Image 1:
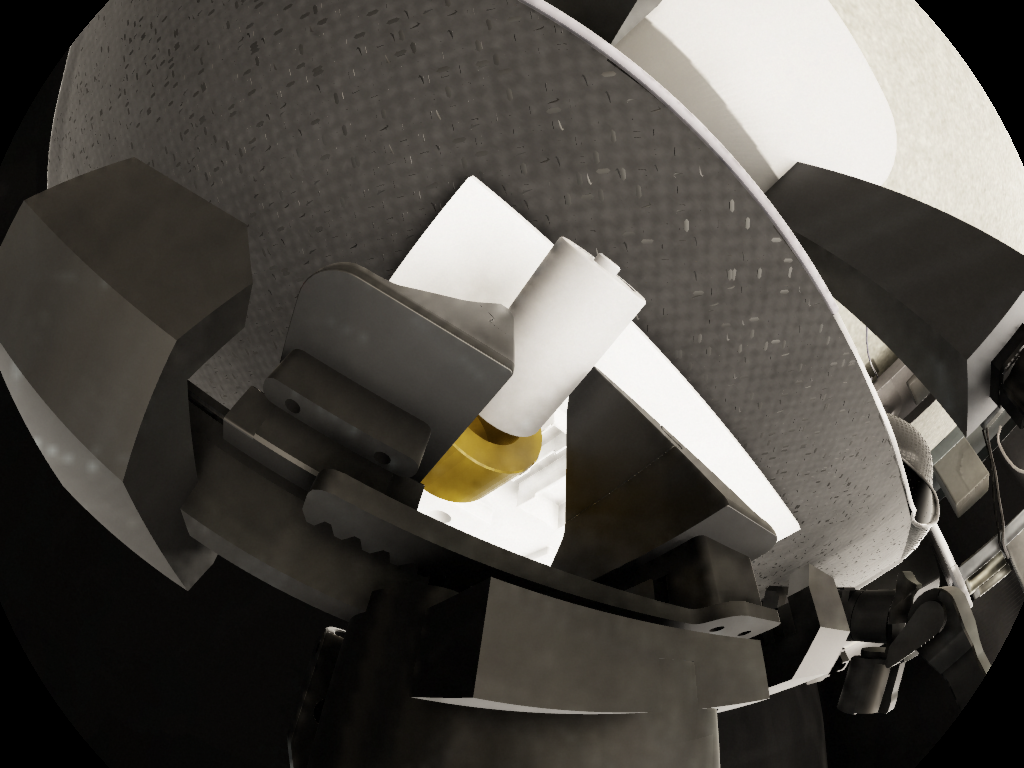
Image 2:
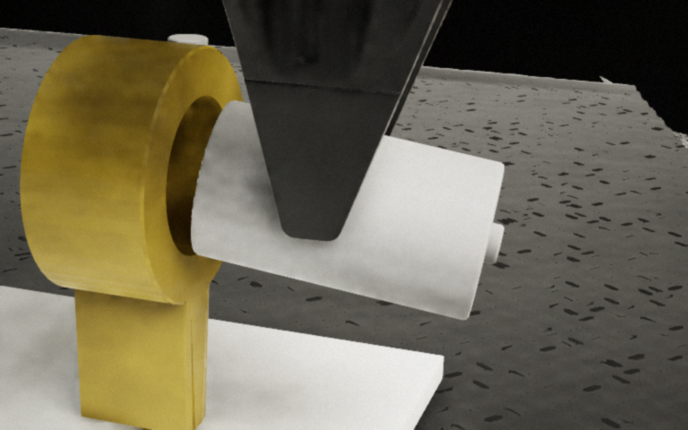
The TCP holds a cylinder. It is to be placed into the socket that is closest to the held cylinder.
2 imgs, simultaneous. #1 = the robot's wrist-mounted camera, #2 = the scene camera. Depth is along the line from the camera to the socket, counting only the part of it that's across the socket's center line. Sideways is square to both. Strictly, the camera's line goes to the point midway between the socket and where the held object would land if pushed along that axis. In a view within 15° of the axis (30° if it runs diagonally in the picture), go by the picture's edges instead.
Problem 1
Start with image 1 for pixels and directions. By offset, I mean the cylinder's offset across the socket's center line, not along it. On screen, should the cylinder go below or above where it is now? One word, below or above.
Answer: above

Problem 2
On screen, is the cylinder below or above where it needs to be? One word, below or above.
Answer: below

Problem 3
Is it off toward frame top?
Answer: No

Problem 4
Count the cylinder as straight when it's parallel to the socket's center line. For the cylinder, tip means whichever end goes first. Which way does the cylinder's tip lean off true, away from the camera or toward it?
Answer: Toward

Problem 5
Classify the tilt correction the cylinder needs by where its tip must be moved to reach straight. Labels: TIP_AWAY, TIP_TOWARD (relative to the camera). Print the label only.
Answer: TIP_AWAY

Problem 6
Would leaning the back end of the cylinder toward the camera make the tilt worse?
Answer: No

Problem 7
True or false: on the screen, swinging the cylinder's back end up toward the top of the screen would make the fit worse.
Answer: True

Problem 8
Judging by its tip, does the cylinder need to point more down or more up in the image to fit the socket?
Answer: up
